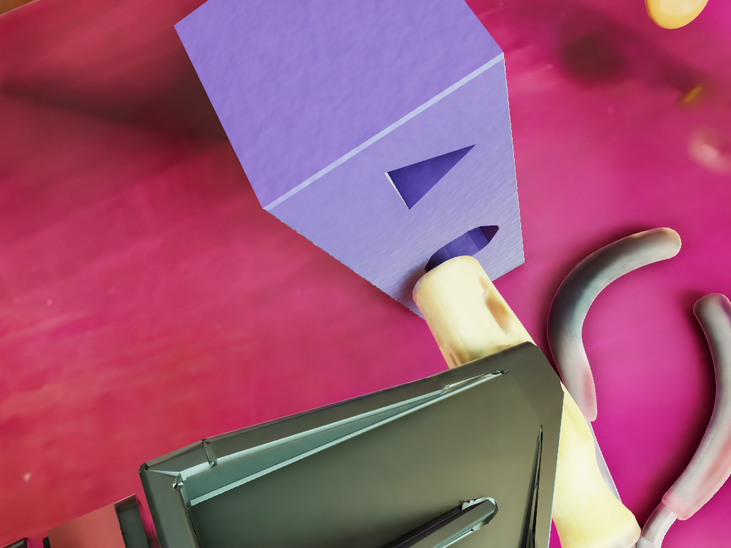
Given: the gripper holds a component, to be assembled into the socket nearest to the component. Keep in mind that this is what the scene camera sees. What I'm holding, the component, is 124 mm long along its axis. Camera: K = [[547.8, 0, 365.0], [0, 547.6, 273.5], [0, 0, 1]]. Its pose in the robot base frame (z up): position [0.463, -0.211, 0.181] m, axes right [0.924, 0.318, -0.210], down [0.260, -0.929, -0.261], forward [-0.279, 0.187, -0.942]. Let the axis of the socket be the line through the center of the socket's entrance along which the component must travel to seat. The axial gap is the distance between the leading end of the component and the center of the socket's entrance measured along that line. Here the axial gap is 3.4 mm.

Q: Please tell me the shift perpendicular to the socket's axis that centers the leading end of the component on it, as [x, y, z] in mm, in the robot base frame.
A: [5.1, 5.3, -2.3]

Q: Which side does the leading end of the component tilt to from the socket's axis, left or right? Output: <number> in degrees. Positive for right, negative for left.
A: 0

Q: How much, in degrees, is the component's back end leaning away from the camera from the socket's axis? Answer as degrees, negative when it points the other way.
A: 1

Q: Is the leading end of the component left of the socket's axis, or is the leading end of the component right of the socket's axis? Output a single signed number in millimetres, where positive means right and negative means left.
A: -7.1

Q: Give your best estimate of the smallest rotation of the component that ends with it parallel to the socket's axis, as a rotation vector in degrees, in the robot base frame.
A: [0, 0, -1]

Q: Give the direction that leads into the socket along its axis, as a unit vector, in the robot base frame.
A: [-0.72, 0.69, 0.00]

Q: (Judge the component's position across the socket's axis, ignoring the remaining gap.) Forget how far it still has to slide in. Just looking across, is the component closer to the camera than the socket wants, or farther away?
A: closer
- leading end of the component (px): (441, 273)
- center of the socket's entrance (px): (461, 249)
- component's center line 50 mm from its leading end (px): (560, 470)
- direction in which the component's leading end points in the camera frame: [-0.46, -0.83, 0.32]
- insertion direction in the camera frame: [-0.45, -0.83, 0.33]
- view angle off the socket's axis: 73°
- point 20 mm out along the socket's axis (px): (504, 319)
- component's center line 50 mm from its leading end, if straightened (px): (558, 471)
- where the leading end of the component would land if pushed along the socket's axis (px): (434, 261)
